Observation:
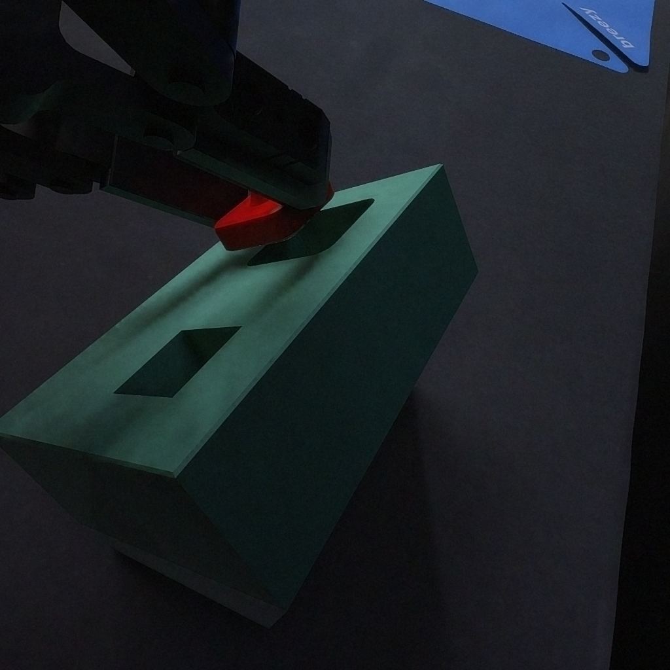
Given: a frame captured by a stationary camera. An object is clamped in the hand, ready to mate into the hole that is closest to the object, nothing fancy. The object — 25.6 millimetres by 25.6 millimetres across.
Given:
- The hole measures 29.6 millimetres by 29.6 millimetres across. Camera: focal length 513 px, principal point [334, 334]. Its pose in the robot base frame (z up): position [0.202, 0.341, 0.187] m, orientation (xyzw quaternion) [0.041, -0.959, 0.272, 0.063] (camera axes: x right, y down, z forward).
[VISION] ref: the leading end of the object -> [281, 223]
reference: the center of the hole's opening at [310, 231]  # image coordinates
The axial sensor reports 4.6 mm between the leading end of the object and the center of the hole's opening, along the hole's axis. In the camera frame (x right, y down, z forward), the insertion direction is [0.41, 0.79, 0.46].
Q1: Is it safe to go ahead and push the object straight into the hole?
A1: No. Shift the object 5.9 mm right and 3.6 mm toward the camera. Then push it straight in.
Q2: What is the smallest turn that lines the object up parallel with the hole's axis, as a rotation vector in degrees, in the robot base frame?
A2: [1, 0, -1]
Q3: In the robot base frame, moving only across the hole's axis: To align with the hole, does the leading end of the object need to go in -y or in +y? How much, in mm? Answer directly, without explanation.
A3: +y, 0.5 mm
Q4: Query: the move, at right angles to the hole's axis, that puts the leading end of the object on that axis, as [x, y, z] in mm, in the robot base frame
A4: [-5.4, 0.5, 4.2]
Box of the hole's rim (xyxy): [240, 195, 380, 268]
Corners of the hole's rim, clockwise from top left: [240, 268], [298, 215], [380, 195], [325, 253]
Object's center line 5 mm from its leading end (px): [272, 206]
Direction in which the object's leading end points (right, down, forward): [0.41, 0.78, 0.47]
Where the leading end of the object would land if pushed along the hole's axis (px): [289, 238]
